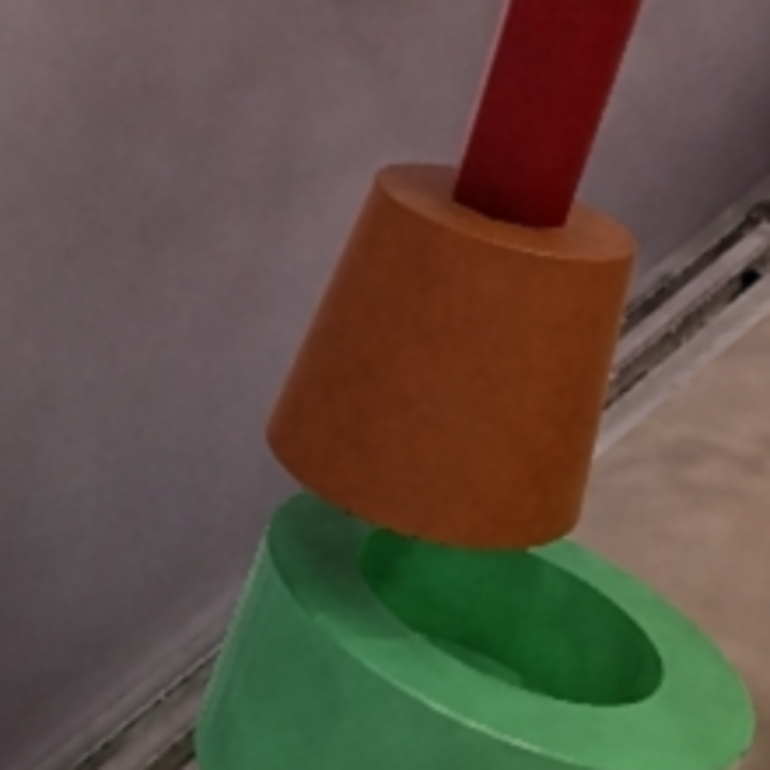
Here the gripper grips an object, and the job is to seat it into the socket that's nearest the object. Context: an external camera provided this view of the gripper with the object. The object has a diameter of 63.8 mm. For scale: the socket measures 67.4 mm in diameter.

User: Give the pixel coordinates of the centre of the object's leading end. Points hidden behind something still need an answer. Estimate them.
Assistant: (422,463)
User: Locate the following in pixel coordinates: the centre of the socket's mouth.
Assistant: (510,606)
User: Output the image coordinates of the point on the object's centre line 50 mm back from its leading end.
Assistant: (502,218)
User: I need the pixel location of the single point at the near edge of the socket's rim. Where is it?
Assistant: (487,675)
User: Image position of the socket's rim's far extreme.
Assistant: (528,551)
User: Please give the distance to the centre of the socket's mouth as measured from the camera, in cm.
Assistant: 28.6 cm
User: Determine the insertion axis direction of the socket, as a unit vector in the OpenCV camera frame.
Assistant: [-0.31, 0.84, 0.44]
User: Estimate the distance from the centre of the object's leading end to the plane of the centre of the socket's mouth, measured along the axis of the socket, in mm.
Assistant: 24.9 mm
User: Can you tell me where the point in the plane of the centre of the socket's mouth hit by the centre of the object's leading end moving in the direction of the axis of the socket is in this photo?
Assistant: (377,569)
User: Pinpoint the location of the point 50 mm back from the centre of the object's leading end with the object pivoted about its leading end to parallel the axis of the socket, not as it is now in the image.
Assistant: (525,221)
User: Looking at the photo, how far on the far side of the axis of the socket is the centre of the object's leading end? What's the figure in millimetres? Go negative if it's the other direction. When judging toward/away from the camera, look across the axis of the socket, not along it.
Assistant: -10.2
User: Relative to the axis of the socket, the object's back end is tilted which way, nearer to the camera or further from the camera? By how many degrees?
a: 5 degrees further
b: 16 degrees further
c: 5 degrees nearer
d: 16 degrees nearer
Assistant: c
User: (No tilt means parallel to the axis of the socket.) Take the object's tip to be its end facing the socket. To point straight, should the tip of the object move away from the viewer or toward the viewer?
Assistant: toward
